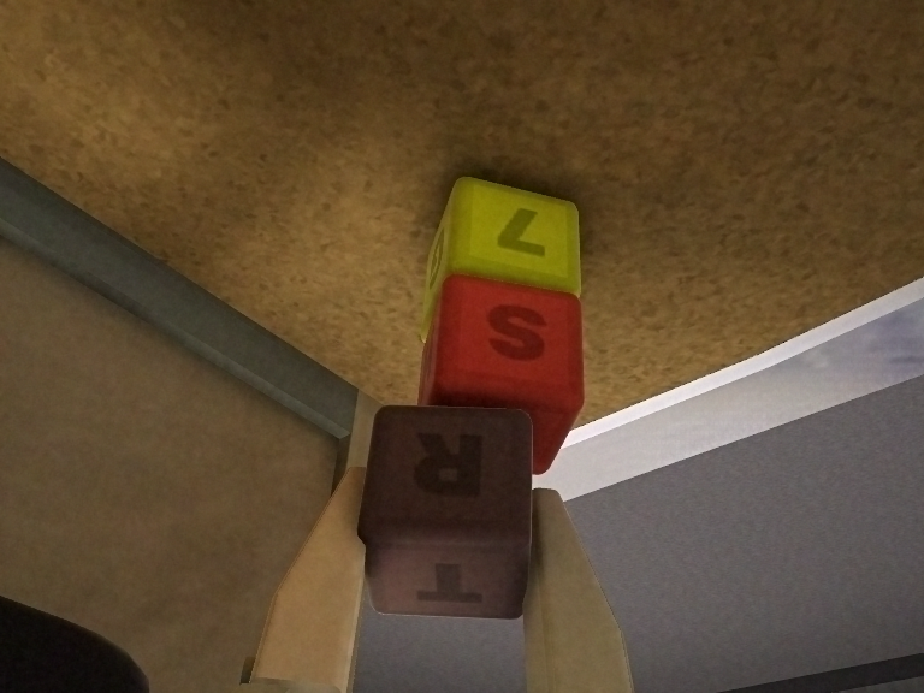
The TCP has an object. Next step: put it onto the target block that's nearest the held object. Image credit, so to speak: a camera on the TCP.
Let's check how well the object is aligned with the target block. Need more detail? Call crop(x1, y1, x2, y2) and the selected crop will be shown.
crop(220, 273, 640, 693)
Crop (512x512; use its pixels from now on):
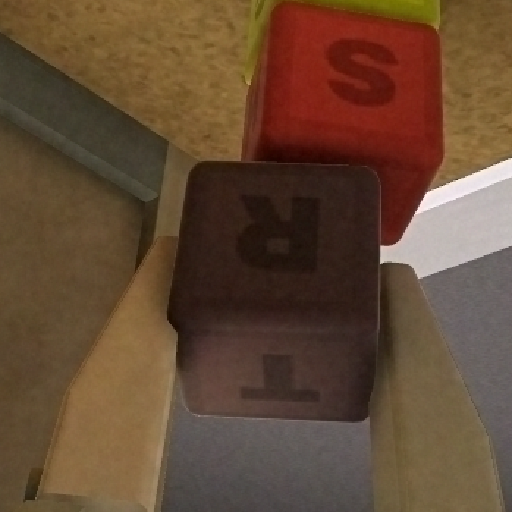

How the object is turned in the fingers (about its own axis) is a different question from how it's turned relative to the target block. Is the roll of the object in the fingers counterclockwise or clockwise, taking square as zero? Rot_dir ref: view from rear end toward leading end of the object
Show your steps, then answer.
Across its leading end, its midline runs from [199, 210] to [374, 216]
Square in the fingers, that would run from [199, 202] to [373, 223]
So it's rolled about 8° counterclockwise
Answer: Counterclockwise

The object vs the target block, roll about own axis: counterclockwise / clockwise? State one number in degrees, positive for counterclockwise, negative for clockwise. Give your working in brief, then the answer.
Across its leading end, its midline runs from [199, 210] to [374, 216]
Matched to the target block, that would run from [200, 198] to [372, 227]
So it's rolled about 13° counterclockwise
Answer: 13

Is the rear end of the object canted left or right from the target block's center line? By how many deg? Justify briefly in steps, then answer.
Leading end at [286, 213]
30 mm back along its center line: [275, 355]
If it were straight, that would be at [277, 362]
The difference has a component of 1.6 px left
At about 5.87 px/mm, that's 1.6 / 5.87 = 0.3 mm
Its rear end leans asin(0.3 / 30) = 1° that way, so its leading end points right
Answer: 1° left

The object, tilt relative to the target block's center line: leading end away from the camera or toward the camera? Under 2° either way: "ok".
Away

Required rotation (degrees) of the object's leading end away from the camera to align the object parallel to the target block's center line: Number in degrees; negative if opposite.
-5

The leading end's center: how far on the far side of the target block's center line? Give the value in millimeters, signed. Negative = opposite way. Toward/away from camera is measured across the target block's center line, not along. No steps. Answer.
-0.4

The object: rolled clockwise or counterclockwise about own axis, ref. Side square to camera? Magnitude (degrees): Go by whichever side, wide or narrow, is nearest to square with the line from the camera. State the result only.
4° counterclockwise

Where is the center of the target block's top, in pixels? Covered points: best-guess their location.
[335, 198]

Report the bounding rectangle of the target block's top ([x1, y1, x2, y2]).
[238, 137, 442, 251]

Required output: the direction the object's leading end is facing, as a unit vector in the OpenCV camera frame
[0.06, -0.73, 0.68]

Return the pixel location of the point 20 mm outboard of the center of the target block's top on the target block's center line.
[332, 292]

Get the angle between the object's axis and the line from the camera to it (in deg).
53

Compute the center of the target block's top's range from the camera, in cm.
22.1 cm

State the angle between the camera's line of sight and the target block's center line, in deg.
57

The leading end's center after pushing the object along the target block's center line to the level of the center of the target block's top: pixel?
[288, 194]
